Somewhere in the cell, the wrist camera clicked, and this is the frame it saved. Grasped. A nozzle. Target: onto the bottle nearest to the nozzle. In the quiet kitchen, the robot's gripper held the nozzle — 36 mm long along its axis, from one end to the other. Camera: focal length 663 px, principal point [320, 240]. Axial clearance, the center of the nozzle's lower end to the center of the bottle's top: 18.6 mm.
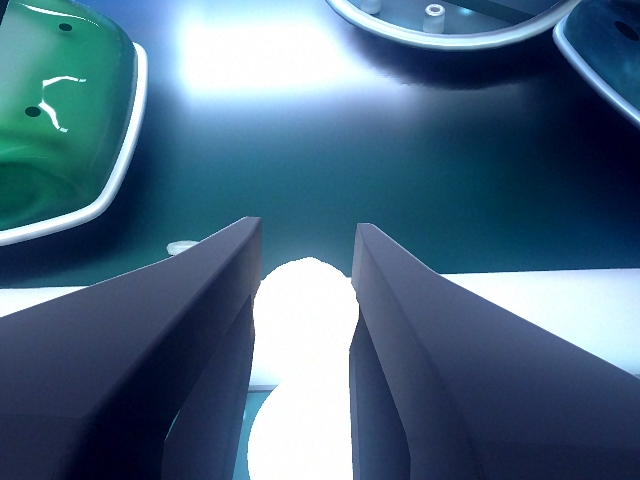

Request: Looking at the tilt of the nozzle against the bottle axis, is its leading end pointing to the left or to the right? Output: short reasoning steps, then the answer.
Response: Leading end at [303, 335]
30 mm back along its center line: [302, 283]
If it were straight, that would be at [292, 229]
The difference has a component of 8.3 px to the right
At about 7.13 px/mm, that's 8.3 / 7.13 = 1.2 mm
Its rear end leans asin(1.2 / 30) = 2° that way, so its leading end points to the left
Answer: Left
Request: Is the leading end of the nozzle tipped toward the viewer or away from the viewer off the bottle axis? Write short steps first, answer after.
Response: If it were straight, the nozzle would be seen about 30° from end-on
It's seen about 14° from end-on
Its rear end leans 30 - 14 = 16° toward the viewer, so its leading end points away from the viewer
Answer: Away
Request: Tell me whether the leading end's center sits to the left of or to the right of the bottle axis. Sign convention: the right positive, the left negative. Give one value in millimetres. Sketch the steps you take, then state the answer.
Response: Leading end at [303, 335], bottle at [347, 398]
Gap along the axis ≈ 18.6 mm
Pushed straight on, it lands at [309, 382]
Its miss has a component of 36.9 px to the left
Scale that way ≈ 5.02 px/mm
Offset = 36.9 / 5.02 = 7.4 mm
Answer: -7.4
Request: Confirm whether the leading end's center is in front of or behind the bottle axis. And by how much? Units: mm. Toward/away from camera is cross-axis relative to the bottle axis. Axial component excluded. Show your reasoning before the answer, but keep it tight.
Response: Leading end at [303, 335], bottle at [347, 398]
Gap along the axis ≈ 18.6 mm
Pushed straight on, it lands at [309, 382]
Its miss has a component of 18.2 px away from the viewer
Scale that way ≈ 4.64 px/mm
Offset = 18.2 / 4.64 = 3.9 mm
Answer: 3.9 mm behind
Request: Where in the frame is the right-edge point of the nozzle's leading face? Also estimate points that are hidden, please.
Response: [351, 333]
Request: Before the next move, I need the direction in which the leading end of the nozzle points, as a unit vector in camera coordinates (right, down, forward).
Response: [-0.02, 0.37, 0.93]
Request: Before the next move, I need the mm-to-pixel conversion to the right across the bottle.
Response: 5.1
